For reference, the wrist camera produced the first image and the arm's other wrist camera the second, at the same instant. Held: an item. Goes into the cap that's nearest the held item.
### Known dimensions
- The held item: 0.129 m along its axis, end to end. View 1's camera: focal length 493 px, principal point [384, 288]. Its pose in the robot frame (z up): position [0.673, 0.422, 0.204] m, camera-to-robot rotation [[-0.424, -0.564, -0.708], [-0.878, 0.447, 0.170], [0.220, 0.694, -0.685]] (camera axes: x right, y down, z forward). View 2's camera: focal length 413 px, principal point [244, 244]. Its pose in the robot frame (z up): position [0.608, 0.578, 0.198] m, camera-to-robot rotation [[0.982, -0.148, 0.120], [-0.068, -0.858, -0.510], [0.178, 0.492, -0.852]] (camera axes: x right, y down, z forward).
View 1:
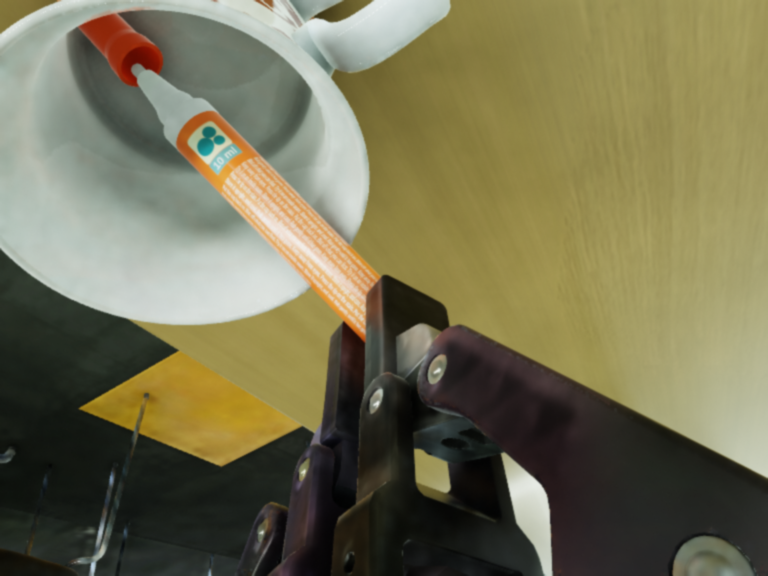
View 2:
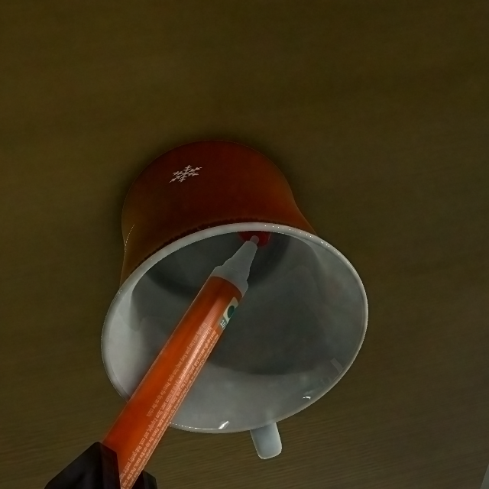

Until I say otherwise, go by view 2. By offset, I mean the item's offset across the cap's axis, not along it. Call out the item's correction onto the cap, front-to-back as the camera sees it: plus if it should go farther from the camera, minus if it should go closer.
+2.5 mm
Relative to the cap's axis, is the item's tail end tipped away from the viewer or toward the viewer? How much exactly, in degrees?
Away, 1 degree
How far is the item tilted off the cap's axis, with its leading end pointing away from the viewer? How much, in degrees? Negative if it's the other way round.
-1
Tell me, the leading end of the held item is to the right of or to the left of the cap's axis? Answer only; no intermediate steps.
Right
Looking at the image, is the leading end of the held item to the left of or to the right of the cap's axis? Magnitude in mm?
Right, 1.8 mm
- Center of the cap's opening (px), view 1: [141, 65]
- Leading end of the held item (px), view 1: [135, 67]
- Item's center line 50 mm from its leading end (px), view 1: [243, 177]
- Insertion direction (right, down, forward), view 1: [-0.69, -0.70, 0.18]
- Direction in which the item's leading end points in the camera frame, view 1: [-0.70, -0.70, 0.12]
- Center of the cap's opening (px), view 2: [252, 235]
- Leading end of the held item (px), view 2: [256, 237]
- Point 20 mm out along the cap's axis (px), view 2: [235, 269]
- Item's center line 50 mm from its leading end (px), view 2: [201, 327]
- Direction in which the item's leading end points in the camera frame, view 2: [0.45, -0.72, 0.53]
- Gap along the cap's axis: 1.6 mm
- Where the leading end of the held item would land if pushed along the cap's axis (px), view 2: [257, 234]
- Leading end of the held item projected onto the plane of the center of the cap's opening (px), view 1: [132, 64]
